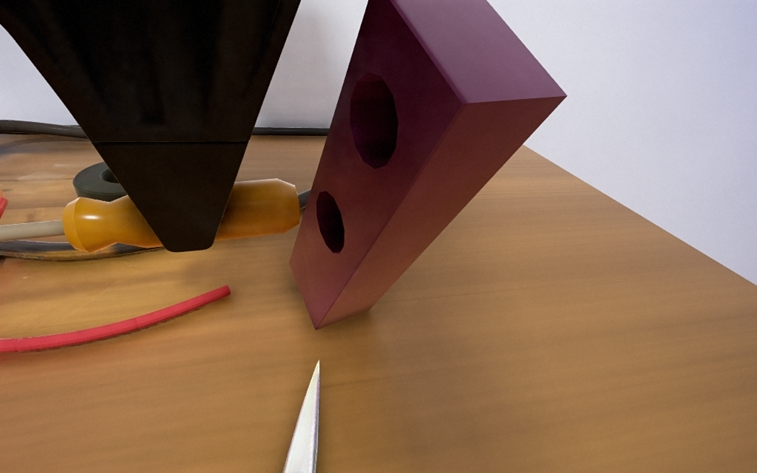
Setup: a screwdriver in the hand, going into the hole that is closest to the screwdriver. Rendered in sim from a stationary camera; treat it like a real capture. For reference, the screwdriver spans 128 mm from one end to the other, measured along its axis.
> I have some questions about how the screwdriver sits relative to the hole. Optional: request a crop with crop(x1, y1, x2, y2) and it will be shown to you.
crop(90, 40, 430, 380)
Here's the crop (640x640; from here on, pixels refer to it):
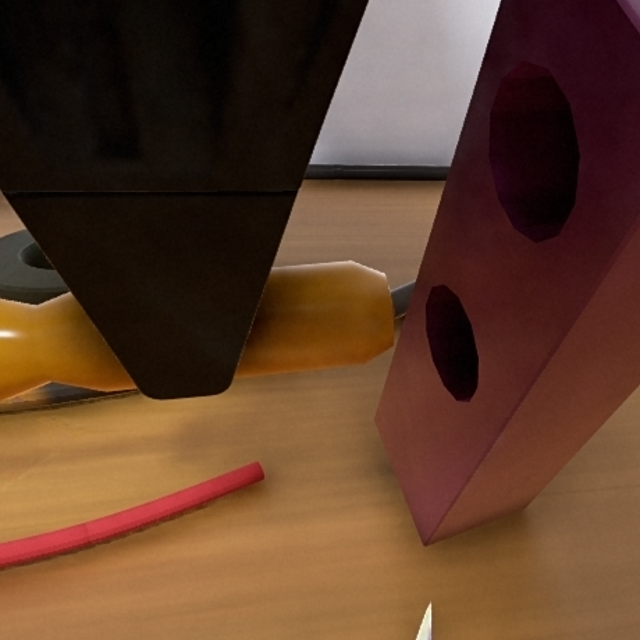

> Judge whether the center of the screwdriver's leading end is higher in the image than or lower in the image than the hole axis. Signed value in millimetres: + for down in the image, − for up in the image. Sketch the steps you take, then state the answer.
Leading end at (394, 309), hole at (450, 343)
Gap along the axis ≈ 4.8 mm
Pushed straight in, it lands at (421, 304)
Its miss has a component of 44.5 px up in the image
Scale that way ≈ 6.2 px/mm
Offset = 44.5 / 6.2 = 7.2 mm
Final answer: -7.2

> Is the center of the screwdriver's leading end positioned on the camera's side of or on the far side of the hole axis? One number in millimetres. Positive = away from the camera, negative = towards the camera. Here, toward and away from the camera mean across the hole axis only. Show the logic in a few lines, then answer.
Leading end at (394, 309), hole at (450, 343)
Gap along the axis ≈ 4.8 mm
Pushed straight in, it lands at (421, 304)
Its miss has a component of 19.4 px away from the camera
Scale that way ≈ 2.26 px/mm
Offset = 19.4 / 2.26 = 8.6 mm
Final answer: +8.6

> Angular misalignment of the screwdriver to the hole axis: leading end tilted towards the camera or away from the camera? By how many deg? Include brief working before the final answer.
If it were straight, the screwdriver would be seen about 72° from end-on
It's seen about 83° from end-on
Its tail end leans 83 - 72 = 11° away from the camera, so its leading end points towards the camera
Final answer: Towards, 11°
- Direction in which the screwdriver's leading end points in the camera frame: [0.94, -0.12, 0.31]
